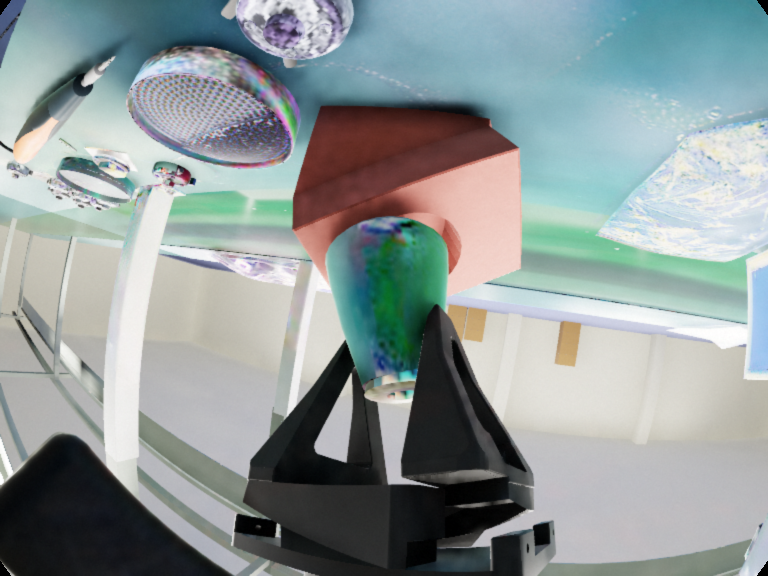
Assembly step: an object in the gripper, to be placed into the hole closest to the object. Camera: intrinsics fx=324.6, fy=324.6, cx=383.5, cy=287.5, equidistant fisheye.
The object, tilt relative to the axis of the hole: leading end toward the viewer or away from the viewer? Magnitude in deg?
toward, 6 degrees
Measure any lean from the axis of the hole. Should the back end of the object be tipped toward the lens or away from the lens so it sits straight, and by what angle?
Toward the lens, 6°
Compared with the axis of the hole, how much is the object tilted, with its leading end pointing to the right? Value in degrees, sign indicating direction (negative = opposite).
10
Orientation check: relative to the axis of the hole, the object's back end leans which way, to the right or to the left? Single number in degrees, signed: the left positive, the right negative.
10
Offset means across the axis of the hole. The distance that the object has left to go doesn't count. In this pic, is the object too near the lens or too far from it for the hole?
Too near
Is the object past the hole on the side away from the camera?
No
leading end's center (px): (386,256)
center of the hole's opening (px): (408,260)
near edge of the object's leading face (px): (368,216)
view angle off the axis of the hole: 45 degrees
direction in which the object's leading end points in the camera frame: [-0.07, -0.82, 0.57]
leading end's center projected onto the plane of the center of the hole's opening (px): (383,246)
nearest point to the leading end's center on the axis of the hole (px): (412,269)
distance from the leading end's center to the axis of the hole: 20 mm
